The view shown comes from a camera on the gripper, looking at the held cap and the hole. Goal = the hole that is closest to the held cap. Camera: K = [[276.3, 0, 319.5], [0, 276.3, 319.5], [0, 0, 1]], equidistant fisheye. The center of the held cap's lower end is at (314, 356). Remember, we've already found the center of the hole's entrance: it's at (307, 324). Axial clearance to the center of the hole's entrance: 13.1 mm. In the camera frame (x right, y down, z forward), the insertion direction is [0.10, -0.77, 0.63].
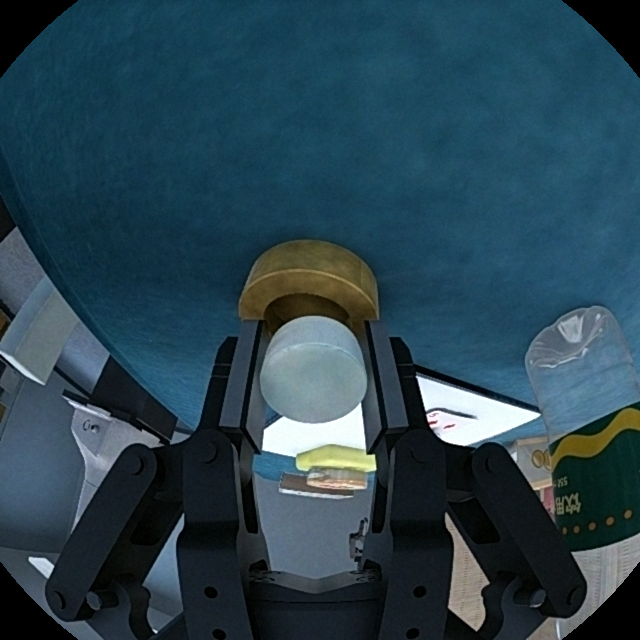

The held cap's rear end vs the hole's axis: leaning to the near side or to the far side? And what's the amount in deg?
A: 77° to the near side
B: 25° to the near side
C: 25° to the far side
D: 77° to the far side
B
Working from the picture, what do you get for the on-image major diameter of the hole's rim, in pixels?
90 px
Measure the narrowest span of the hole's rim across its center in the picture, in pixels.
55 px
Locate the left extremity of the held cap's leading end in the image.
(268, 351)
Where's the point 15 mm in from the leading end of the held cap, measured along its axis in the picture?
(313, 386)
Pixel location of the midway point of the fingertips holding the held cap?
(313, 352)
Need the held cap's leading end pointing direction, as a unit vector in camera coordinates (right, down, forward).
[-0.01, -0.45, 0.89]
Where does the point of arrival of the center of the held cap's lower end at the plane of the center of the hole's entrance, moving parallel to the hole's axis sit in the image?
(318, 325)
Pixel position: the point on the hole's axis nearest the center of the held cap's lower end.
(302, 355)
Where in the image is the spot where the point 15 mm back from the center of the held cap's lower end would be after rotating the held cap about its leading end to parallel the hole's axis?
(308, 398)
